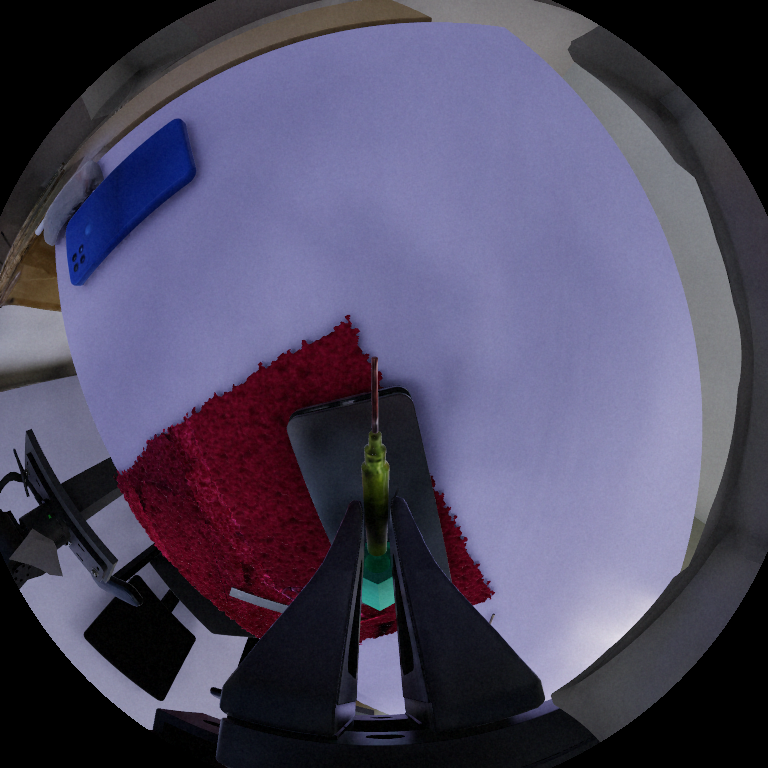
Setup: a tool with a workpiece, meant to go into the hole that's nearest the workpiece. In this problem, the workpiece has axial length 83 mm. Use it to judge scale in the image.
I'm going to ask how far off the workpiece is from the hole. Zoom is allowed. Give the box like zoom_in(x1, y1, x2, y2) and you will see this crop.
zoom_in(320, 490, 420, 590)
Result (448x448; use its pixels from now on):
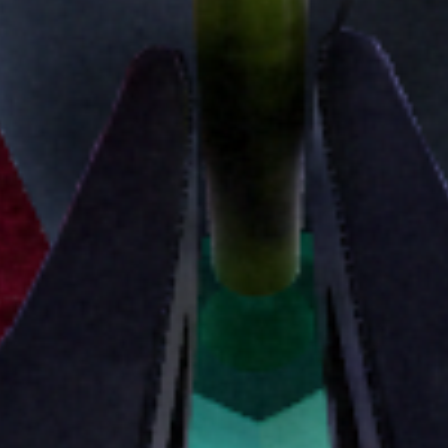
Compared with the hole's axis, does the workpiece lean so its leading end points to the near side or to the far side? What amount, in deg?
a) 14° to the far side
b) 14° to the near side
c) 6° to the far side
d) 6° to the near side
d
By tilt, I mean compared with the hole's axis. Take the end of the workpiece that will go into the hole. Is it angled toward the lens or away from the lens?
Toward the lens
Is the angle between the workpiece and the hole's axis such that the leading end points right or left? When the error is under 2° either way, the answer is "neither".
neither
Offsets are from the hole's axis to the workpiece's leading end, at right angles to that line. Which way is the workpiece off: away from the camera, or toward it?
away
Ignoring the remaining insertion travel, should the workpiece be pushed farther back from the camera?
No.
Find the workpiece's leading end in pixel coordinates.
x=256, y=265
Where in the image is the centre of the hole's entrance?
x=256, y=324
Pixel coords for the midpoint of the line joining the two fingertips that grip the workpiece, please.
x=253, y=85
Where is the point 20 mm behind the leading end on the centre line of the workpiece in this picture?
x=253, y=137
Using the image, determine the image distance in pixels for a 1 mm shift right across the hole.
10.9
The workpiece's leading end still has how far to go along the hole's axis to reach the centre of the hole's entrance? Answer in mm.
2.3 mm
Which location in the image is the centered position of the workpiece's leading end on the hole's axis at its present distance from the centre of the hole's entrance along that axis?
x=255, y=314
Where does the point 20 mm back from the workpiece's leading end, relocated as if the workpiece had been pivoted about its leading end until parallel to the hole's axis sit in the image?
x=249, y=157
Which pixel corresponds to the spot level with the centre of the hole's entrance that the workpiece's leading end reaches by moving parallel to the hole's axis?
x=256, y=276
